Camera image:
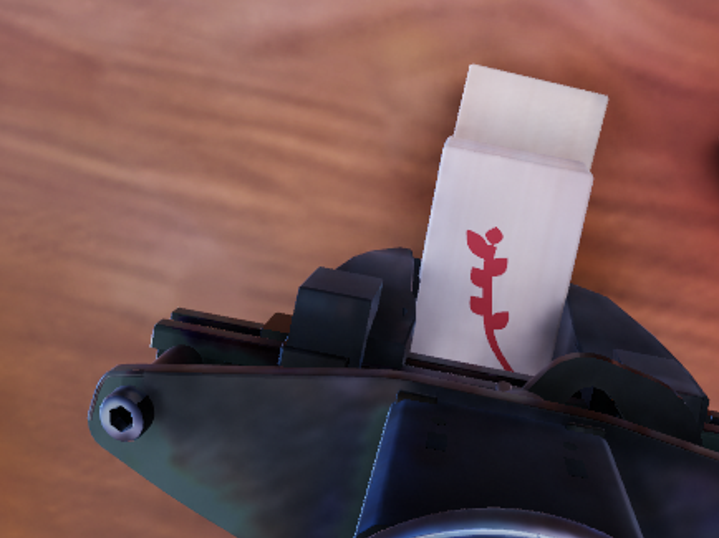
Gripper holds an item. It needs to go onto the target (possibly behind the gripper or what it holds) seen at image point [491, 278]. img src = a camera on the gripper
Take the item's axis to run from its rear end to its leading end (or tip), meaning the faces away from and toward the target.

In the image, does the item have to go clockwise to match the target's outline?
Yes.

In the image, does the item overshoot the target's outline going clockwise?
No.

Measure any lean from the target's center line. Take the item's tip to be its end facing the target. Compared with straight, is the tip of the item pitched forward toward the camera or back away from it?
The tip is pitched forward toward the camera.
